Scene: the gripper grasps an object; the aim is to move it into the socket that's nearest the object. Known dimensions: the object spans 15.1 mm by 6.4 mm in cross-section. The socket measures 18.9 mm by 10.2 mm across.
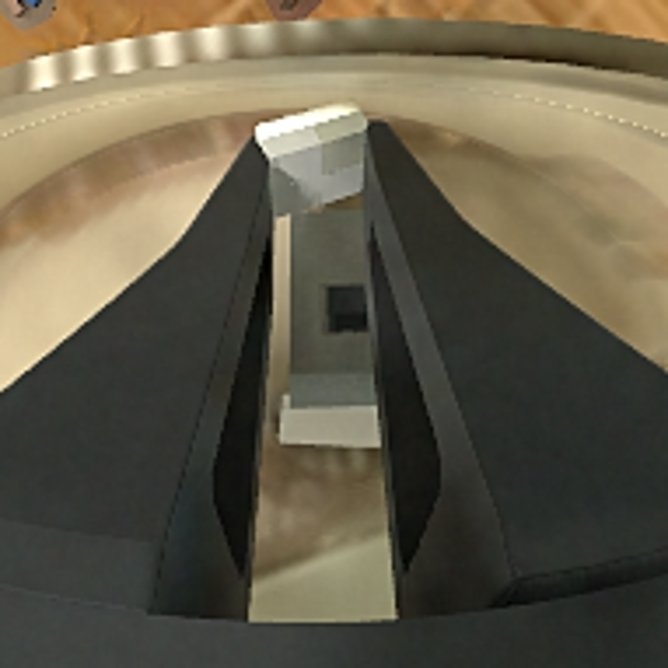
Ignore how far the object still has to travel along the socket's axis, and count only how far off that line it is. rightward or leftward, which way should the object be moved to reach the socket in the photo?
rightward

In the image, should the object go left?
No

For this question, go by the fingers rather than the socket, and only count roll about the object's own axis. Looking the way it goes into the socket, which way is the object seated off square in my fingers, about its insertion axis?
Counterclockwise

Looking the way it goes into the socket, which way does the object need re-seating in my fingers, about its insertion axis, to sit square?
Clockwise

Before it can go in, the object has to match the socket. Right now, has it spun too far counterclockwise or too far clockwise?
counterclockwise

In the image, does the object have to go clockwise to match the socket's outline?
Yes.

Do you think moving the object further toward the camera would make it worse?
No

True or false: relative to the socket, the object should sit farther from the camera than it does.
False

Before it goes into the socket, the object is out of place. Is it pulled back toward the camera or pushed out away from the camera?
Pushed out

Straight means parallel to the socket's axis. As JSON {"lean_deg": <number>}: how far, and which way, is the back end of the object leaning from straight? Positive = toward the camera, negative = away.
{"lean_deg": 9}

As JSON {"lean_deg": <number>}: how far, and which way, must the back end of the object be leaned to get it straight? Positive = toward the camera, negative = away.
{"lean_deg": -9}

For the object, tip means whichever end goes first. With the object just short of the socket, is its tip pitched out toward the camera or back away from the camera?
Back away from the camera
